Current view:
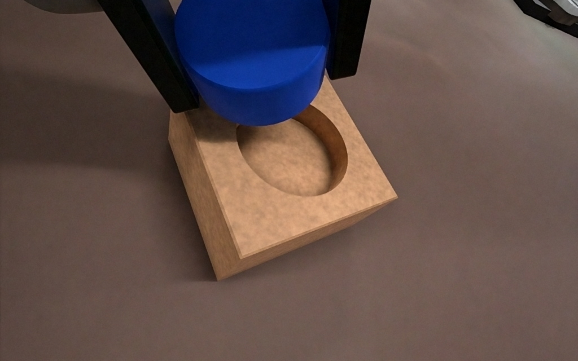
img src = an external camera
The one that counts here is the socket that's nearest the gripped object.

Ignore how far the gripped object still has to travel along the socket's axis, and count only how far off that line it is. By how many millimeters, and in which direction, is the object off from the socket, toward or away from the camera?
8.0 mm away from the camera
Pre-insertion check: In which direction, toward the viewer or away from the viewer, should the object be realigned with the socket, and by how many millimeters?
Toward the viewer, 8.0 mm
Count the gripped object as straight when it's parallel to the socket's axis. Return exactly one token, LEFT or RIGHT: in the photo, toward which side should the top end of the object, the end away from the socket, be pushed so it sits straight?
RIGHT
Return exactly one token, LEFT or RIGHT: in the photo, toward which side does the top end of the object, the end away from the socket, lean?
LEFT
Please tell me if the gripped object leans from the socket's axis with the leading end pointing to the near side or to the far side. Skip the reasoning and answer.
far side
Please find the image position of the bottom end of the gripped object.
(259, 66)
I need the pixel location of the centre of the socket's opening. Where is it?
(295, 141)
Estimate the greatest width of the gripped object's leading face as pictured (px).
130
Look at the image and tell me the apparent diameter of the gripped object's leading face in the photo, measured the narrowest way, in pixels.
112
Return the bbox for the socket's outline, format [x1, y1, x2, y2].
[236, 95, 347, 196]
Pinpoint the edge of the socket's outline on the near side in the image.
(276, 188)
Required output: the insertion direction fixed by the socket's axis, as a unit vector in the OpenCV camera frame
[-0.38, 0.46, 0.80]
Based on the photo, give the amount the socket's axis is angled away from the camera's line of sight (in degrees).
43
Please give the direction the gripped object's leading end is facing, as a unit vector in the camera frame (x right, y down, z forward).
[0.02, 0.25, 0.97]
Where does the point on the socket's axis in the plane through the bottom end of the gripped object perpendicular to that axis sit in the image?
(312, 117)
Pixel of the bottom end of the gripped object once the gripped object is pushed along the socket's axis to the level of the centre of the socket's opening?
(248, 95)
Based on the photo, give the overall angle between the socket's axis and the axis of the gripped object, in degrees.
28
